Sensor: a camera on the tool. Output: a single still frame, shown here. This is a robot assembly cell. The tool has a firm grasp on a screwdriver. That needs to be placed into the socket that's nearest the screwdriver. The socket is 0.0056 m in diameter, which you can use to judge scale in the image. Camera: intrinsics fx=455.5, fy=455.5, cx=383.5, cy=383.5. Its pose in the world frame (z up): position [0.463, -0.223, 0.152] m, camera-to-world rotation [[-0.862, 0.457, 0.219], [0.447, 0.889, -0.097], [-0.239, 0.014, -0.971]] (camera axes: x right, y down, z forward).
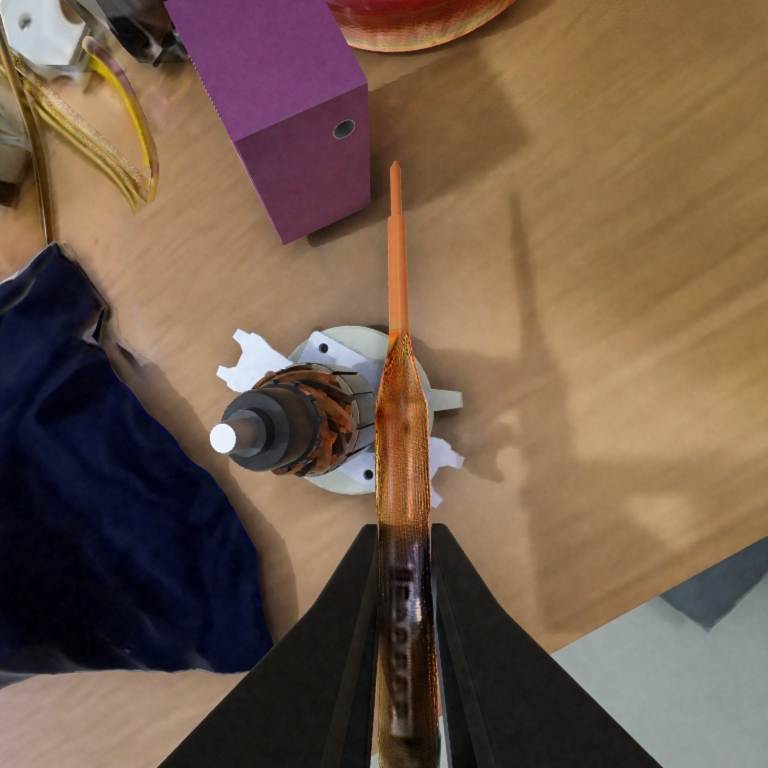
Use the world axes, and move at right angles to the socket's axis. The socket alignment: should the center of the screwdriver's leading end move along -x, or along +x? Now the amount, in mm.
+x, 7 mm
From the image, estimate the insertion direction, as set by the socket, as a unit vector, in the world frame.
[0.00, -1.00, 0.00]
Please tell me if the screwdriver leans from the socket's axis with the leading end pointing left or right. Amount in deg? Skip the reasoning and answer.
right, 25°
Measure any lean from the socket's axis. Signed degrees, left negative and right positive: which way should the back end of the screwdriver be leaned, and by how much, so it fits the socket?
+25°
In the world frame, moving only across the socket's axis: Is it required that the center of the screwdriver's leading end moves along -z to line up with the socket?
no
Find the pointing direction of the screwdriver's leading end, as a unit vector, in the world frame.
[-0.42, -0.90, -0.11]
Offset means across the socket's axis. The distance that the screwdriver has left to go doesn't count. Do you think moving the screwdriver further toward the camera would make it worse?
No
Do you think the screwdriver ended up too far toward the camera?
No
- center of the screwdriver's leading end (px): [395, 161]
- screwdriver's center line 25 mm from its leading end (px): [397, 258]
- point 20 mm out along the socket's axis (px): [379, 197]
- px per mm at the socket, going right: 4.1
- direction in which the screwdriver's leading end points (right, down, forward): [-0.02, -0.99, 0.10]
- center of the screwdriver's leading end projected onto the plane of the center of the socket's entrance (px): [372, 119]
